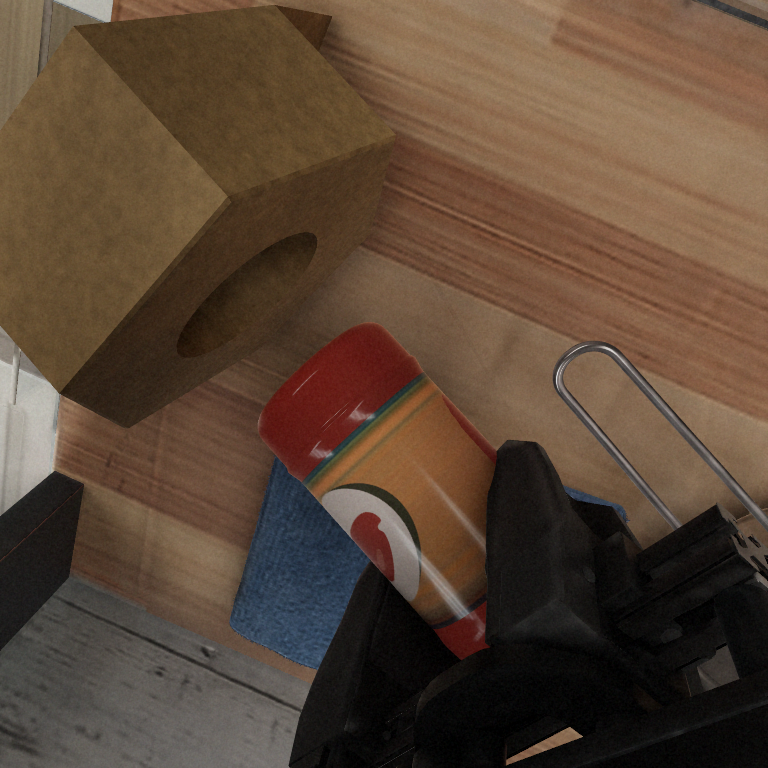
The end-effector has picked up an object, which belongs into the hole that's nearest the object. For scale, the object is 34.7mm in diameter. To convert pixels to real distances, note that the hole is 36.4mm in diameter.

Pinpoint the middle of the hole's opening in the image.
(250, 297)
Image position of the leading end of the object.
(312, 370)
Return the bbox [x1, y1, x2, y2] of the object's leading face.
[252, 316, 369, 421]
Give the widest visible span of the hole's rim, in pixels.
181
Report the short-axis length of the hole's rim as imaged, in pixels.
52
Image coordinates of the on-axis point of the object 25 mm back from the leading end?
(394, 460)
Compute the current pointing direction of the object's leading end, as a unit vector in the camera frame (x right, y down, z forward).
[-0.67, -0.74, 0.07]
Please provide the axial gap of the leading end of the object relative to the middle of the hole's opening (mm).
19.3
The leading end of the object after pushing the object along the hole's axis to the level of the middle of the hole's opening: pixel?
(250, 301)
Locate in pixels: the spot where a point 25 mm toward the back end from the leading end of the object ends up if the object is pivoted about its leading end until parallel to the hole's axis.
(394, 460)
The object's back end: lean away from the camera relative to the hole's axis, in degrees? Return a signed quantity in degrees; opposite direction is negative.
-1
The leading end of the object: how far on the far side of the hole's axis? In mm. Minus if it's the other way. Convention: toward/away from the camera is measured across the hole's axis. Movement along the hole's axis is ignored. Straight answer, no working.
2.6
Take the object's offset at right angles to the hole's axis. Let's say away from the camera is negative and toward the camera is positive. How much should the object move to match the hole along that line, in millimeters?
+2.6 mm
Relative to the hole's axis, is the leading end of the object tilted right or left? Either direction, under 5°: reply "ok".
ok
